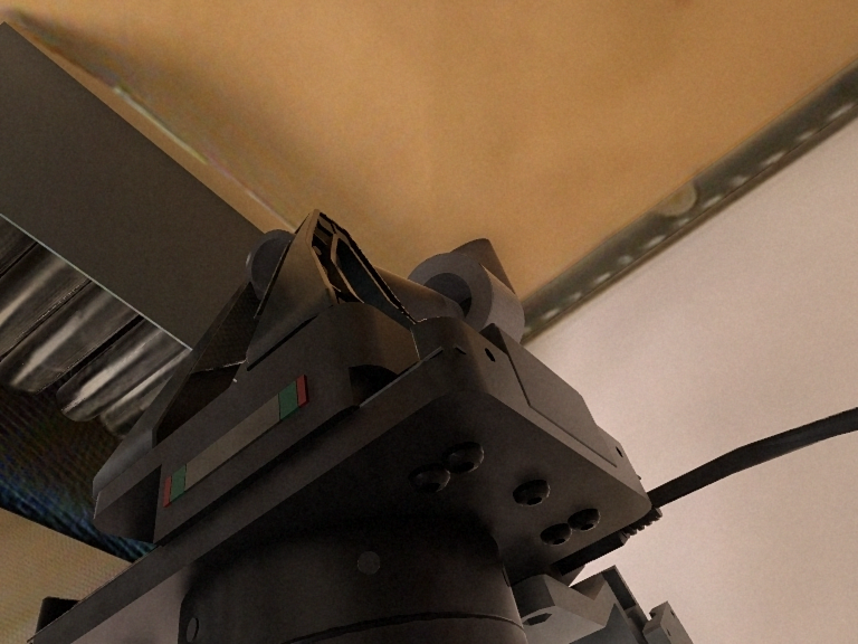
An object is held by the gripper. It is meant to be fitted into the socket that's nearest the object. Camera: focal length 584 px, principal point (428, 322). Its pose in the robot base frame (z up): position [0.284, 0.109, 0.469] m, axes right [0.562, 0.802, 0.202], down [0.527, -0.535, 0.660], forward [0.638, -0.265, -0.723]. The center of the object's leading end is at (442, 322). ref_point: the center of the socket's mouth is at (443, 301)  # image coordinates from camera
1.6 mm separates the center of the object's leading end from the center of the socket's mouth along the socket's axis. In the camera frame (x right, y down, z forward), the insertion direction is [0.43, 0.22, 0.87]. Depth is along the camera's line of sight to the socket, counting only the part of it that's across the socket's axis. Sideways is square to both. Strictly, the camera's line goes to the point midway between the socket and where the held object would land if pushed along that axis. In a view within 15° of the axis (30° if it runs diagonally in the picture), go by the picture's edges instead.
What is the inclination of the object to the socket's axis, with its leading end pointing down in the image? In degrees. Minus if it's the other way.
-5
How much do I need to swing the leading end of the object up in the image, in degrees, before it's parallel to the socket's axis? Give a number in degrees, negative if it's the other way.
-5
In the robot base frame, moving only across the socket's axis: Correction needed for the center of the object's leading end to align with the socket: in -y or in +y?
+y
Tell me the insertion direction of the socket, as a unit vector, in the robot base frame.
[0.92, 0.00, -0.40]
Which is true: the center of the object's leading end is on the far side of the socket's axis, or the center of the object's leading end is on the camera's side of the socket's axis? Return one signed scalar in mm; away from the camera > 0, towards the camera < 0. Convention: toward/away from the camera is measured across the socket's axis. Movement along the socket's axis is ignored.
-5.3
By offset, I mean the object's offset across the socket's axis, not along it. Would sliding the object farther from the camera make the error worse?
No
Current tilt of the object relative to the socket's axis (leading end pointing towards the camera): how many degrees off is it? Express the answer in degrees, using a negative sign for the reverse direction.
+1
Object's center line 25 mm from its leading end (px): (411, 311)
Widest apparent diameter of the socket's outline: 61 px
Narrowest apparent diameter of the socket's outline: 53 px
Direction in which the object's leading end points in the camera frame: [0.48, 0.15, 0.86]
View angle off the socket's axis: 29°
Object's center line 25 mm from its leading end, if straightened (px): (414, 307)
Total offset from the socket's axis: 9.0 mm
